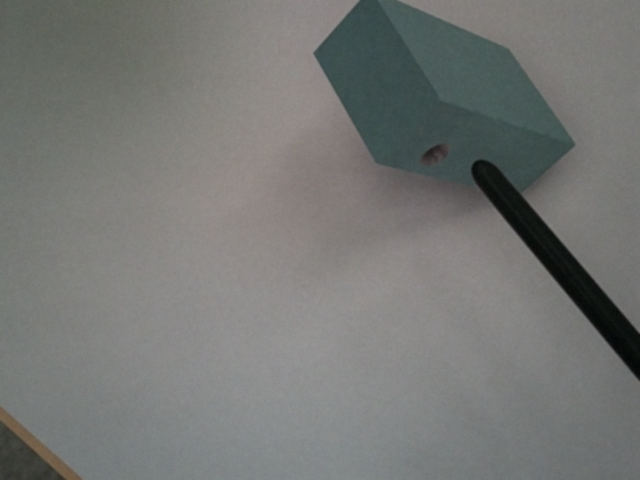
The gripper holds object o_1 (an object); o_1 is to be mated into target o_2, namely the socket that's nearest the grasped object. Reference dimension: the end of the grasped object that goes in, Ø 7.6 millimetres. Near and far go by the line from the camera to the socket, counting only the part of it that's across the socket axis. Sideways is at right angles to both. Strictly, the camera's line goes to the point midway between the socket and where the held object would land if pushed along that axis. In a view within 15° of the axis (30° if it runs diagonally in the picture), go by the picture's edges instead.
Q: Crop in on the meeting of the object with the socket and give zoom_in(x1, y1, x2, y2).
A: zoom_in(350, 30, 560, 240)
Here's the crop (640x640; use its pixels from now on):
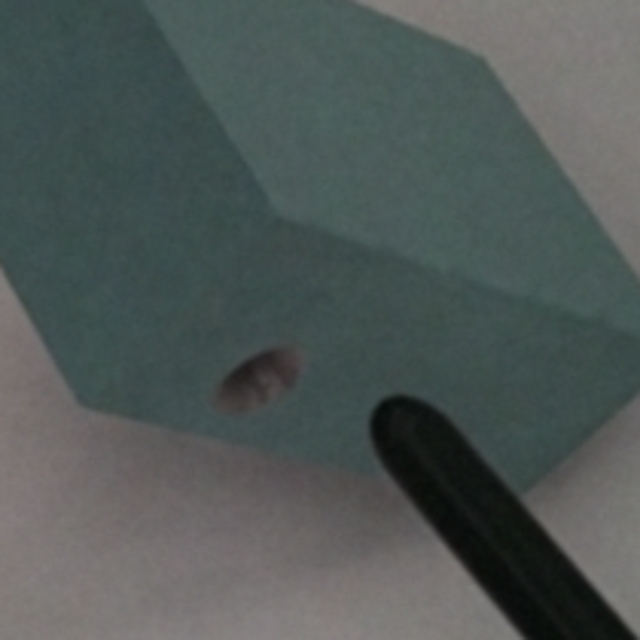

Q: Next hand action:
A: Tilt the object's back end 7 degrees left, pivoting on its leading end. Shift the object 8 mm left and 5 mm away from the camera. Then slide it straight in.
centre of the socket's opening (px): (259, 380)
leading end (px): (381, 403)
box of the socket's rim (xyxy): [216, 348, 301, 412]
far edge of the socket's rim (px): (271, 399)
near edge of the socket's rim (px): (246, 361)
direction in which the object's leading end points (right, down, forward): [-0.49, -0.71, 0.51]
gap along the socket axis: 11 mm
